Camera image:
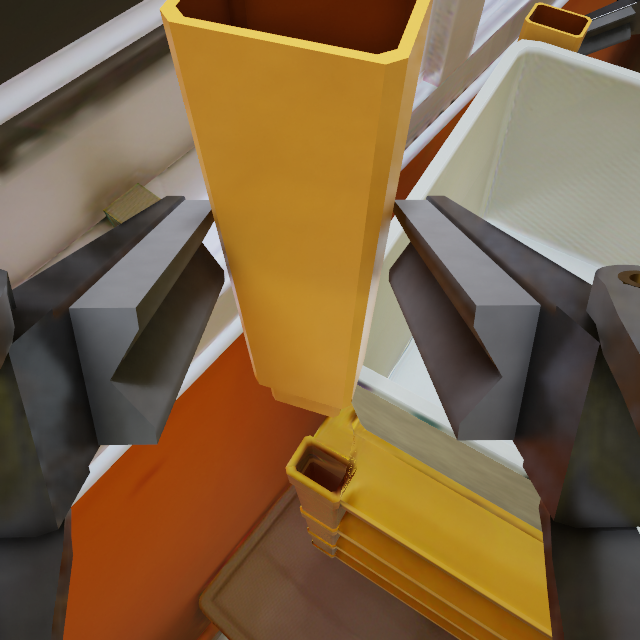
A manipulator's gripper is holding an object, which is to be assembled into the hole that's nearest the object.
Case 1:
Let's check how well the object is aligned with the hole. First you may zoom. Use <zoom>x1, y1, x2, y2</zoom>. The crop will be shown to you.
<zoom>160, 230, 480, 550</zoom>
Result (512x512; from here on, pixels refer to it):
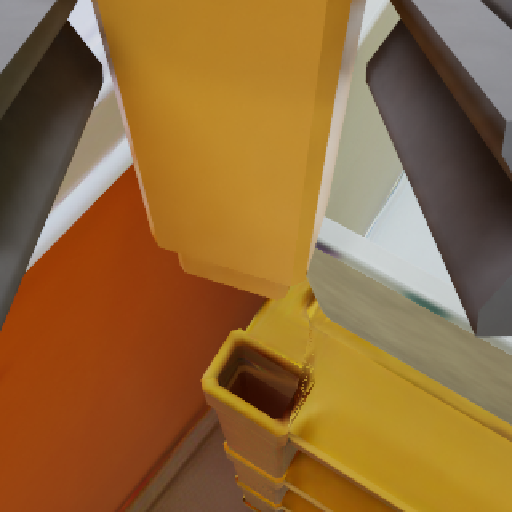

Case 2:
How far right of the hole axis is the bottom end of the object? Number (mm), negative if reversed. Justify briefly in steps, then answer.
Lower end at (241, 255), hole at (258, 381)
Gap along the axis ≈ 119.7 mm
Pushed straight in, it lands at (251, 371)
Its miss has a component of 6.9 px left
Scale that way ≈ 2.76 px/mm
Offset = 6.9 / 2.76 = 2.5 mm
=> -2.5

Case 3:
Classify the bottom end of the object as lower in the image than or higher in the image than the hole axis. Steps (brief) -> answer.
Lower end at (241, 255), hole at (258, 381)
Gap along the axis ≈ 119.7 mm
Pushed straight in, it lands at (251, 371)
Its miss has a component of 10.0 px up in the image
Scale that way ≈ 2.8 px/mm
Offset = 10.0 / 2.8 = 3.6 mm
=> higher

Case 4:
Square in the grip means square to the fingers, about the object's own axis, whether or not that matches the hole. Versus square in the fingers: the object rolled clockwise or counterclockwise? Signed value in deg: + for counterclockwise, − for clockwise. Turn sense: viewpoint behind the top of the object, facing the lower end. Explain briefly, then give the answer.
Across its lower end, its midline runs from (189, 239) to (294, 271)
Square in the fingers, that would run from (185, 255) to (296, 254)
So it's rolled about 19° clockwise
=> -19

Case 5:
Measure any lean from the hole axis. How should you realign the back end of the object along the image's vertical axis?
Tilt it down

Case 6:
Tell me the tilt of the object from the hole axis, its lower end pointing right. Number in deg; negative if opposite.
-1

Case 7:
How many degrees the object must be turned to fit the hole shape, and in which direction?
14° clockwise

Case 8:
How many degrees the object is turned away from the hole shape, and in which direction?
14° counterclockwise

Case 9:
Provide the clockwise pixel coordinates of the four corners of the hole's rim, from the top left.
(238, 341), (302, 380), (278, 422), (213, 382)

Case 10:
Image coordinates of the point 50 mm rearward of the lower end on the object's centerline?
(238, 151)

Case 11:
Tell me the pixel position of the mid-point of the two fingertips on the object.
(234, 16)

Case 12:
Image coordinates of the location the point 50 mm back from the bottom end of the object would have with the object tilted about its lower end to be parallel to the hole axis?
(232, 157)
